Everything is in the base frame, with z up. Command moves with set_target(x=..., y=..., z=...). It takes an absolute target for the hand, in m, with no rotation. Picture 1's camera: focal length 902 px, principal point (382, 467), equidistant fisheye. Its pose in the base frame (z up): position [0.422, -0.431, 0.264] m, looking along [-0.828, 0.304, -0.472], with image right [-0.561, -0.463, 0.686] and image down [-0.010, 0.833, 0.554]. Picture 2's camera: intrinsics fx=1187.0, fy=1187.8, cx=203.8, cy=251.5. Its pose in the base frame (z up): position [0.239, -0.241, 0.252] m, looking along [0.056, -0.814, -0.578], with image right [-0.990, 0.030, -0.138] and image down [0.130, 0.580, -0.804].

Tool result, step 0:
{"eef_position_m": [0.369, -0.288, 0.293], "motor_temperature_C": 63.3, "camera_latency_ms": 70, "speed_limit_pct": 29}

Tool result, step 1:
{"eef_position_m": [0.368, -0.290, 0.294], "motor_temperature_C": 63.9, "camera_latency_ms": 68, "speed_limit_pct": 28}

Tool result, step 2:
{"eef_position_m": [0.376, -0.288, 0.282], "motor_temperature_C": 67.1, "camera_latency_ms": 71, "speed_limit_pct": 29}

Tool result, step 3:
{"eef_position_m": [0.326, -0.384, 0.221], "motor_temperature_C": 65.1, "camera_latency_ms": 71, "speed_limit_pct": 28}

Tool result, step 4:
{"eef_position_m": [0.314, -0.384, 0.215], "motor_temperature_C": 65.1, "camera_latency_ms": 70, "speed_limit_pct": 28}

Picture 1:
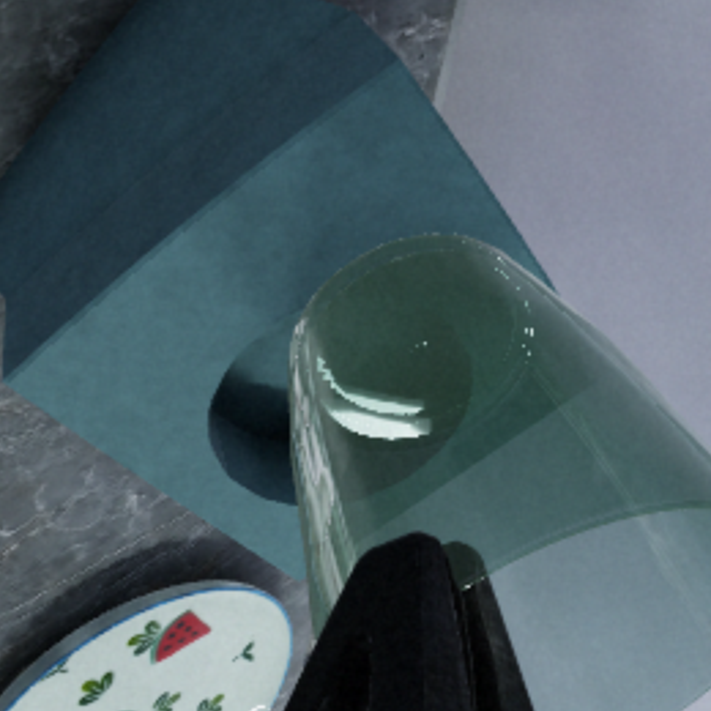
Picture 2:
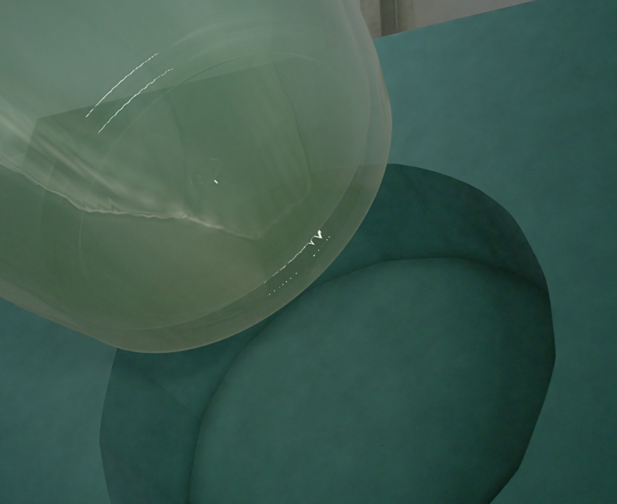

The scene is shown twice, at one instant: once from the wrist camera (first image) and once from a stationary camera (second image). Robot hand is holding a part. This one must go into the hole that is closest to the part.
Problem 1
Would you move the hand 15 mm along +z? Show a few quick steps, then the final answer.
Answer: Now at [0.314, -0.384, 0.215]
Move by [0.000, 0.000, 0.015]
x: 0.314 + 0.000 = 0.314
y: -0.384 + 0.000 = -0.384
z: 0.215 + 0.015 = 0.230
Final answer: set_target(x=0.314, y=-0.384, z=0.230)
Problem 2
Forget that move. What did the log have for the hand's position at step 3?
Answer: [0.326, -0.384, 0.221]
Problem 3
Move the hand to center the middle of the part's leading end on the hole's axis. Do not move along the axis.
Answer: set_target(x=0.308, y=-0.354, z=0.210)
